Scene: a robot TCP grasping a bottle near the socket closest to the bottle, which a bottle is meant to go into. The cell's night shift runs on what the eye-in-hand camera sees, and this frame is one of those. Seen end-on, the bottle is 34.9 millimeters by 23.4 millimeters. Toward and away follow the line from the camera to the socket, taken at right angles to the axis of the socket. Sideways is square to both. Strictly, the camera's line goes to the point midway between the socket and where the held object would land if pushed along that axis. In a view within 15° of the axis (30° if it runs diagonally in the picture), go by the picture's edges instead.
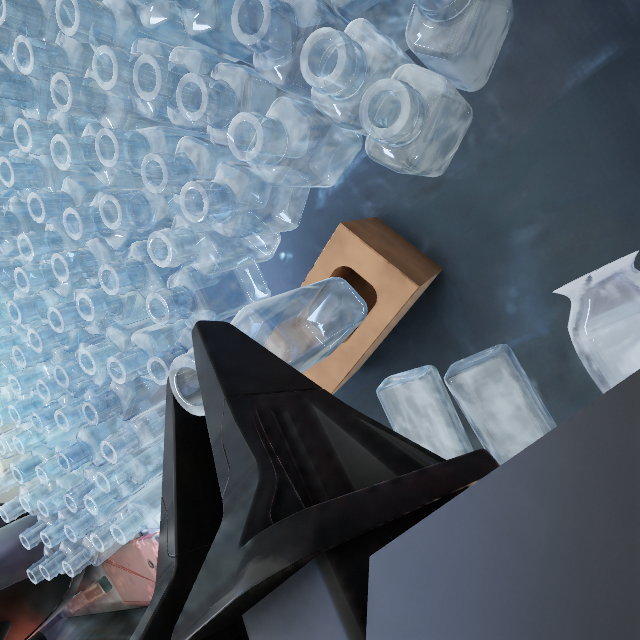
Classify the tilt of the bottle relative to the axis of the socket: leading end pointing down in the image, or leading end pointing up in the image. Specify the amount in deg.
down, 2°
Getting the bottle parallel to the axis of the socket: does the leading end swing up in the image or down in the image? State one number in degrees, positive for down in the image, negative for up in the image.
-2
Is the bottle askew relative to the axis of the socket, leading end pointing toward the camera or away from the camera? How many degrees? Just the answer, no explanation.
toward, 1°
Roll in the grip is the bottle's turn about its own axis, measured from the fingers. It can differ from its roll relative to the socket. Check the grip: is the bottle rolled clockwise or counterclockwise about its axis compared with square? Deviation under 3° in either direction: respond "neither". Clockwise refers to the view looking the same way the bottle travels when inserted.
clockwise
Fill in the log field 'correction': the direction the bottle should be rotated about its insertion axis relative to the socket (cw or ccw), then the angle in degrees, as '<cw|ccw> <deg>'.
ccw 6
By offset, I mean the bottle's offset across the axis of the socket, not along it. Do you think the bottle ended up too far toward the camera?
Yes
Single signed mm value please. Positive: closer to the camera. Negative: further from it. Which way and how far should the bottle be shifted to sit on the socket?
-4.4
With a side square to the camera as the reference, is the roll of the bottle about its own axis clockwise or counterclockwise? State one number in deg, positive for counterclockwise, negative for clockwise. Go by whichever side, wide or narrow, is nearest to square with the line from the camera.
+19
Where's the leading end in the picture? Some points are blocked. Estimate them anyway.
(333, 315)
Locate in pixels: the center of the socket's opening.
(340, 306)
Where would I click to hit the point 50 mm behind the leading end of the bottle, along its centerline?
(261, 351)
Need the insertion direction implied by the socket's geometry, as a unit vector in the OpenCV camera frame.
[0.47, -0.27, 0.84]
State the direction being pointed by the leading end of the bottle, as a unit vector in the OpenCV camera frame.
[0.51, -0.25, 0.83]
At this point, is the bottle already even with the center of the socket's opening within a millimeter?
no
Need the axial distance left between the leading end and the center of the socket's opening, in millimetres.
18.3 mm
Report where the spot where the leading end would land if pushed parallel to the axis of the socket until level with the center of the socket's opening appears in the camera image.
(349, 305)
